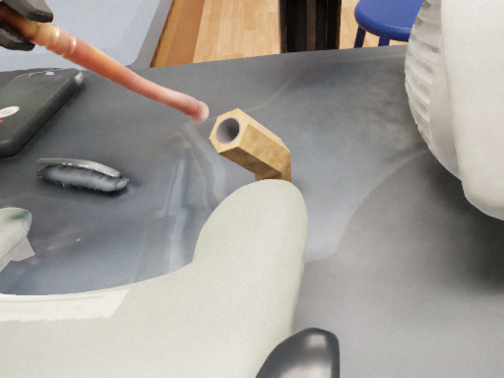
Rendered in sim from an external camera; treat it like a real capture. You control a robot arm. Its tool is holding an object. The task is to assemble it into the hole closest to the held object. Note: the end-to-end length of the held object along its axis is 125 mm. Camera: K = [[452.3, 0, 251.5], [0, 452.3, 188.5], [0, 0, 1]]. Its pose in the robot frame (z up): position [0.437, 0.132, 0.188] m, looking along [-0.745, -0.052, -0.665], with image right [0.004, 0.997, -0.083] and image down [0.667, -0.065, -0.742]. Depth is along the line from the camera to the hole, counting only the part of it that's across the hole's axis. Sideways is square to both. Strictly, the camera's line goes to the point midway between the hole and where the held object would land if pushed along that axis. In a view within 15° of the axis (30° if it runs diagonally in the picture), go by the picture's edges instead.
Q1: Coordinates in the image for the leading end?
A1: (201, 113)
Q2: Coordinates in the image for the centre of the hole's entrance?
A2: (227, 130)
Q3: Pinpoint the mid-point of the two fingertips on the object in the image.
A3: (34, 33)
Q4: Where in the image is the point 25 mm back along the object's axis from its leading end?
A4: (162, 94)
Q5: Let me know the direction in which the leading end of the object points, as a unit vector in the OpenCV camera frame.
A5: [0.57, 0.20, 0.80]
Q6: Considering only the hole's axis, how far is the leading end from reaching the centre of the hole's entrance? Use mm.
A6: 19.7 mm
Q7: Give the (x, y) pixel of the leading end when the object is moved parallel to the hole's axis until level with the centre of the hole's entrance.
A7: (227, 130)
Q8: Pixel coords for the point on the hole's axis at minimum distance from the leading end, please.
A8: (201, 114)
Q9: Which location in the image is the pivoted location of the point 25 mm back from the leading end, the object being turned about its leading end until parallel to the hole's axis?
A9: (162, 89)
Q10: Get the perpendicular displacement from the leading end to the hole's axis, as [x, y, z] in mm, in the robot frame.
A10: [0.2, 0.1, 0.0]
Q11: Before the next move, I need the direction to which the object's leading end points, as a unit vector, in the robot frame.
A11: [-0.46, 0.51, -0.73]
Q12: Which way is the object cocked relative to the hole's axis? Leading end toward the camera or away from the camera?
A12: away
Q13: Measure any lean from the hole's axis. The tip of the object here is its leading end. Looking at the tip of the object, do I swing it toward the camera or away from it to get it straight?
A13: Toward
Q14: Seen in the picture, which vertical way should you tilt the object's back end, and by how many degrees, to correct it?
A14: Up, 4°
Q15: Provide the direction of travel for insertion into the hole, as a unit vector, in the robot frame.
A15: [-0.37, 0.51, -0.77]
